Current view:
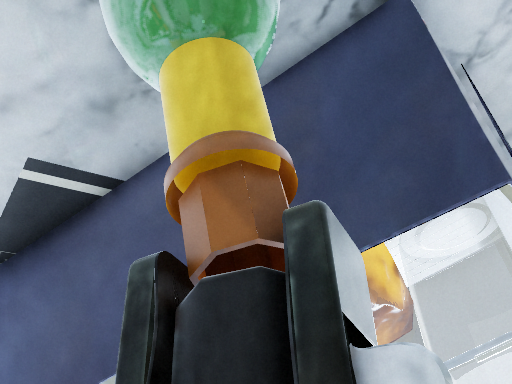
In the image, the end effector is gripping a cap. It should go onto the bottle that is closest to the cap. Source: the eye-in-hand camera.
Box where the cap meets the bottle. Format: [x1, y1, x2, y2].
[130, 154, 360, 384]
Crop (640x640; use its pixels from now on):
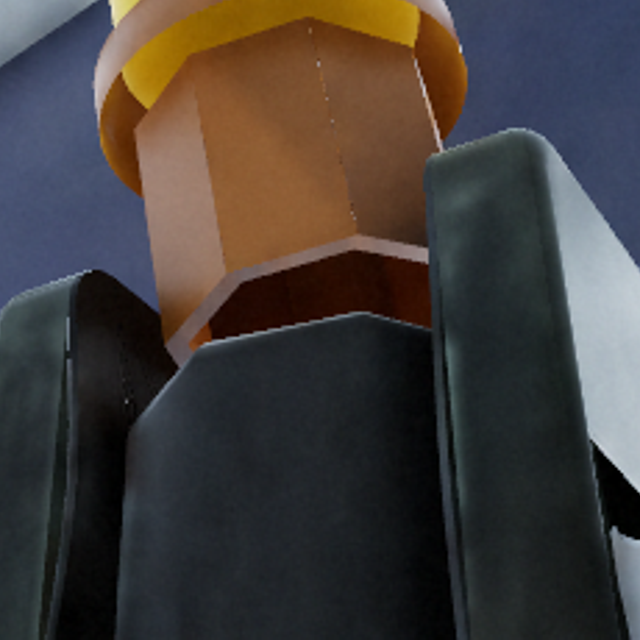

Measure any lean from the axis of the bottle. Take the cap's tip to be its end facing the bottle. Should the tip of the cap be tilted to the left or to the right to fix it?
The tip should be tilted to the left.

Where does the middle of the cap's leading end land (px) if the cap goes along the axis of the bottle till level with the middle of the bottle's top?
(325, 332)

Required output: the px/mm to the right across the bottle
15.2

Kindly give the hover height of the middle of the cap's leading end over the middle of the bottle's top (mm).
6.2 mm

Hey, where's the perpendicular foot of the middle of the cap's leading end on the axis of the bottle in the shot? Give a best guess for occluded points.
(349, 415)

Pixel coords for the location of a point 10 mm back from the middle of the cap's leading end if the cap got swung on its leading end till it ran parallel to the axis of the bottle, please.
(373, 562)

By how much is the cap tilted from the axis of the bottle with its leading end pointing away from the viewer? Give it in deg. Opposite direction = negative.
2

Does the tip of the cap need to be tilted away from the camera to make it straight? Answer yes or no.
no

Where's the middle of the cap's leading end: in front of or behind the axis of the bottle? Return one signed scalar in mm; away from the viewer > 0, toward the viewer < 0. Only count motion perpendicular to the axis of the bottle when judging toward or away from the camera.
-0.2

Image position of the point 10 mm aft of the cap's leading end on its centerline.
(348, 564)

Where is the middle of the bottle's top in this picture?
(332, 332)

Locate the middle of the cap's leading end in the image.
(342, 416)
